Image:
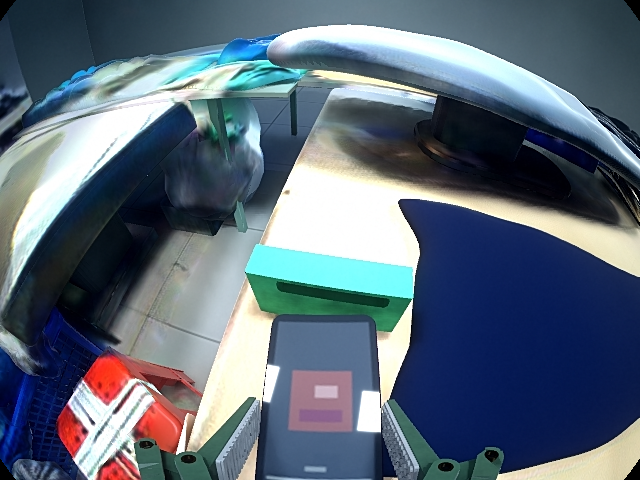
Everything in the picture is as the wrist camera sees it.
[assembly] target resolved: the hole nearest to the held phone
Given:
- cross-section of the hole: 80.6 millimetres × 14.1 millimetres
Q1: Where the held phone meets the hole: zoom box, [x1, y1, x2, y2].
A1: [260, 200, 540, 480]
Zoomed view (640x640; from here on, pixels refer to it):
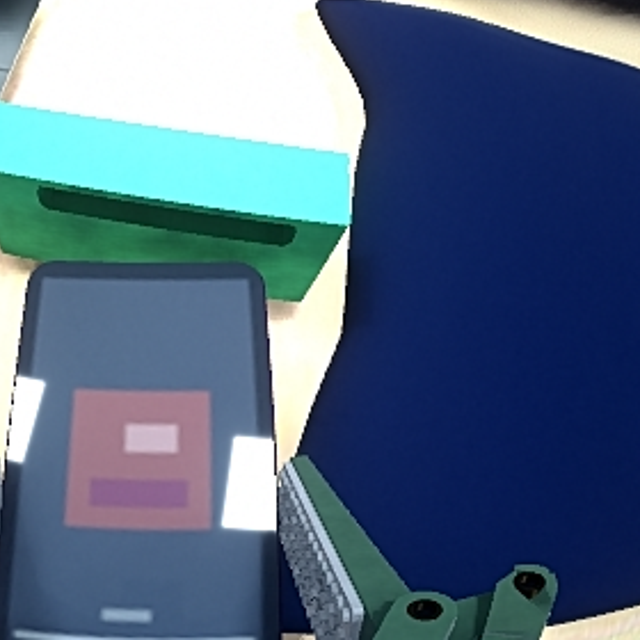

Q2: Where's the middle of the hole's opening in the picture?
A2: (164, 218)

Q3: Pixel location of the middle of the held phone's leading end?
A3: (145, 264)

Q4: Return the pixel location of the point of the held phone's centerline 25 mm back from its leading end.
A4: (143, 336)

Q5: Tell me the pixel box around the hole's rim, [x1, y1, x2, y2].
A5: [35, 184, 299, 247]

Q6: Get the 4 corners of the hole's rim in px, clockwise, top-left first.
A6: (35, 184), (299, 226), (289, 247), (40, 207)

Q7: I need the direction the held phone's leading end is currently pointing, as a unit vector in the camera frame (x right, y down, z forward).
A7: [0.03, -0.72, 0.69]

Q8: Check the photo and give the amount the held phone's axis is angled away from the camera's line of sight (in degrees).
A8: 63

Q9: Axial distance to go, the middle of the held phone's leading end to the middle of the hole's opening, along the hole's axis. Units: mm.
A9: 9 mm

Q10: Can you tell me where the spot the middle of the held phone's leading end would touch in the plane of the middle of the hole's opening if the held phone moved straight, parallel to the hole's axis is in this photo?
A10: (150, 240)

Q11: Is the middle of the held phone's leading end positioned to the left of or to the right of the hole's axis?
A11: Left

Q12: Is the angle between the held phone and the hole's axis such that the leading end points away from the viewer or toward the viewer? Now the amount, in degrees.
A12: 4° away

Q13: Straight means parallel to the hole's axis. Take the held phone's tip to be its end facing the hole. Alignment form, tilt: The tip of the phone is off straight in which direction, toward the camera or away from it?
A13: The tip is off straight by 4° away from the camera.

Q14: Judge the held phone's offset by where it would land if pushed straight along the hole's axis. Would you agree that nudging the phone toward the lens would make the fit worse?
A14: No

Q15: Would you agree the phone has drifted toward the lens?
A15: No

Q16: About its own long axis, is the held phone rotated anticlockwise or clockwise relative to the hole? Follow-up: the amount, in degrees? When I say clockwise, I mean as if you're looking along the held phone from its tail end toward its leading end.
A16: 3° anticlockwise

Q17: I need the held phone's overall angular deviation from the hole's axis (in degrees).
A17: 9
